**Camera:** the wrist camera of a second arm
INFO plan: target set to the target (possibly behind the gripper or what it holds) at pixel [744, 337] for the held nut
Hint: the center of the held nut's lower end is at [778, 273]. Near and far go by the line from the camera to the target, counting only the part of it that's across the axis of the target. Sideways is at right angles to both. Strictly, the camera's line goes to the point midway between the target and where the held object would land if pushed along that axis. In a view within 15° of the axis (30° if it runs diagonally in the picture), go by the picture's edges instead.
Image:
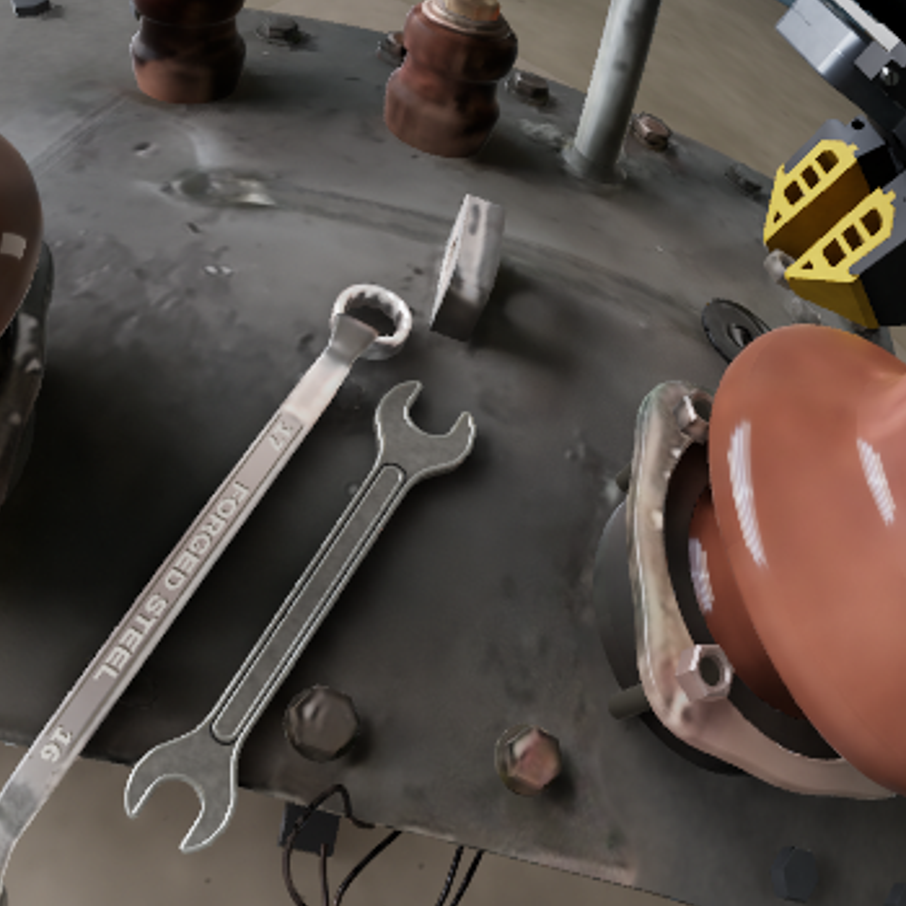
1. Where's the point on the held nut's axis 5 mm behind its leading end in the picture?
[785, 267]
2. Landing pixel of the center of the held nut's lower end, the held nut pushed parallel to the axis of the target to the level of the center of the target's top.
[742, 312]
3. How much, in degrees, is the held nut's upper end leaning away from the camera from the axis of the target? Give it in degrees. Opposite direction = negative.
3
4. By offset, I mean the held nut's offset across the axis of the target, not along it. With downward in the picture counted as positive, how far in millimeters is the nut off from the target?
-8.5 mm
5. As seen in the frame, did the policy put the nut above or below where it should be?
Above
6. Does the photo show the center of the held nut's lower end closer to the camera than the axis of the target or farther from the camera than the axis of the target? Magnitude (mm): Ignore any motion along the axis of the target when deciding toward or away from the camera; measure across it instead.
Can't tell exactly from this view: somewhere between 8.0 mm farther and 18.0 mm farther. I'd look again from closer, or from another side.
